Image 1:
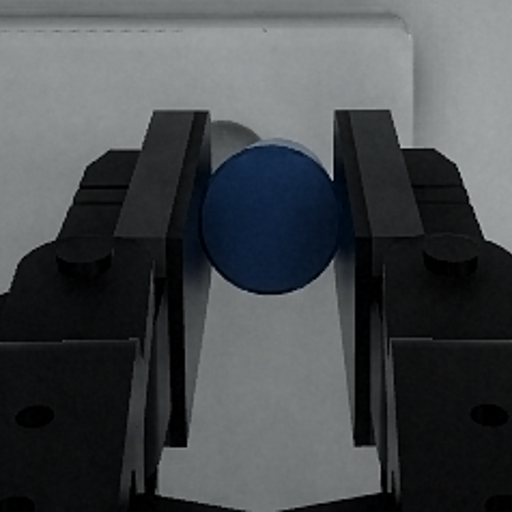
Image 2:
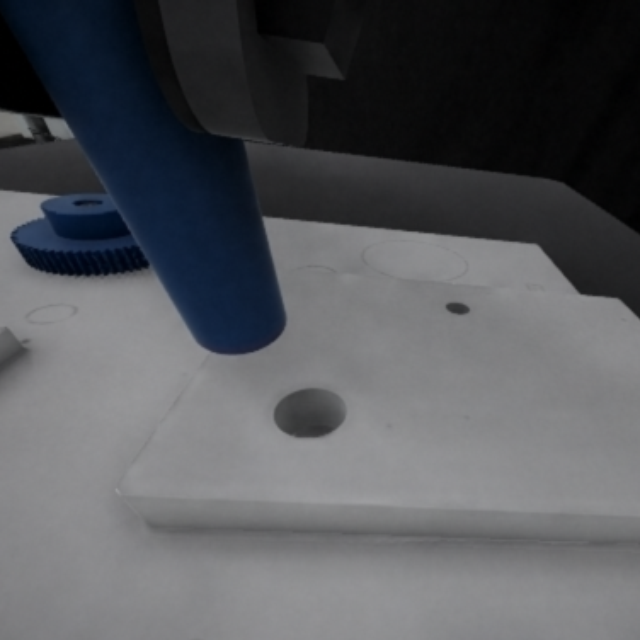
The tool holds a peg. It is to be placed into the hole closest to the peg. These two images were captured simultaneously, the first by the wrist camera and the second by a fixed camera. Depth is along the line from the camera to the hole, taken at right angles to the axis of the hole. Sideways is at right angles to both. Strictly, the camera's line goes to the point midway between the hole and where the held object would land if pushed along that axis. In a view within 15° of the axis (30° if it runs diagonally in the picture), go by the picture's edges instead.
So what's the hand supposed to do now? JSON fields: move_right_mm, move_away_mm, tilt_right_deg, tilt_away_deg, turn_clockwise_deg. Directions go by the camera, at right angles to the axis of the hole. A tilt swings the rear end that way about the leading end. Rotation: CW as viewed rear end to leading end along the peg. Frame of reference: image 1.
{"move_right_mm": -9.0, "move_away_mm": 4.5, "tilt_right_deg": 2, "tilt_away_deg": 13, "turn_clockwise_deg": 0}
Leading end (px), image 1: (276, 193)
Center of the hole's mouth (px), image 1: (221, 171)
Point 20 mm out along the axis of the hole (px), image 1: (215, 207)
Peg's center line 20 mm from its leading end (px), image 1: (274, 202)
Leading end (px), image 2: (241, 323)
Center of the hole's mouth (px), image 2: (311, 410)
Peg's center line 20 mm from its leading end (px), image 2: (194, 207)
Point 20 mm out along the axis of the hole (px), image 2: (301, 339)
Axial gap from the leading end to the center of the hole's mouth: 2.48 cm
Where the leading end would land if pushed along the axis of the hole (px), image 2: (266, 419)
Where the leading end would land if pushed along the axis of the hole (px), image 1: (277, 150)
